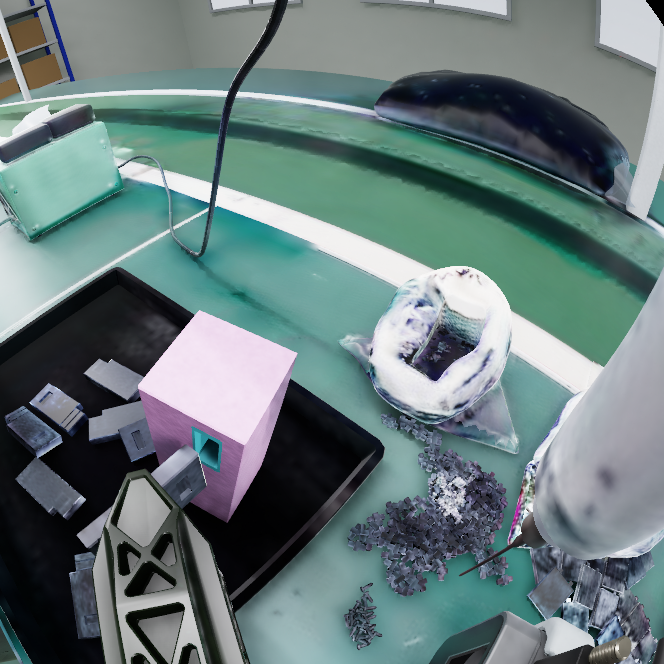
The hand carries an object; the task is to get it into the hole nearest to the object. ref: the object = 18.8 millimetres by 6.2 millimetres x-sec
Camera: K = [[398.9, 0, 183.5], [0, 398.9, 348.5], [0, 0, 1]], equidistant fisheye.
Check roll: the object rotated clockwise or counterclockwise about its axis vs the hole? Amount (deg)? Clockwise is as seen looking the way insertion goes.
14° counterclockwise
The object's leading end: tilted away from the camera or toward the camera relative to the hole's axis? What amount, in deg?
1° away
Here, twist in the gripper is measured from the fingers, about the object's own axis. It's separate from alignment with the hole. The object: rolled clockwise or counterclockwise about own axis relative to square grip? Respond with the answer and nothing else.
counterclockwise
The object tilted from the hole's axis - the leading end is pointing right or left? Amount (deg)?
14° right
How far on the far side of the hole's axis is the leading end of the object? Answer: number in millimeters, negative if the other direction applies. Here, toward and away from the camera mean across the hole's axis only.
4.6
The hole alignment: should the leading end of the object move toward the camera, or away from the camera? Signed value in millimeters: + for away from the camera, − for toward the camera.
-4.6
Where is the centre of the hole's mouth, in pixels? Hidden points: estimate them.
x=206, y=451
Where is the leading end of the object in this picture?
x=196, y=465
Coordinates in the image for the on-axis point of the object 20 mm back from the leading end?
x=149, y=507
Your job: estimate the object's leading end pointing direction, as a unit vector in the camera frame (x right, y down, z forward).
[0.72, -0.54, 0.45]
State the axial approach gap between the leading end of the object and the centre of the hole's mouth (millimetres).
4.1
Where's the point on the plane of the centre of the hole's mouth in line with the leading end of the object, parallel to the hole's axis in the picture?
x=203, y=455
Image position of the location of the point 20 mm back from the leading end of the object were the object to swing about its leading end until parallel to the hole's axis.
x=161, y=518
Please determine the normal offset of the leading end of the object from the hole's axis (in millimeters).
4.6
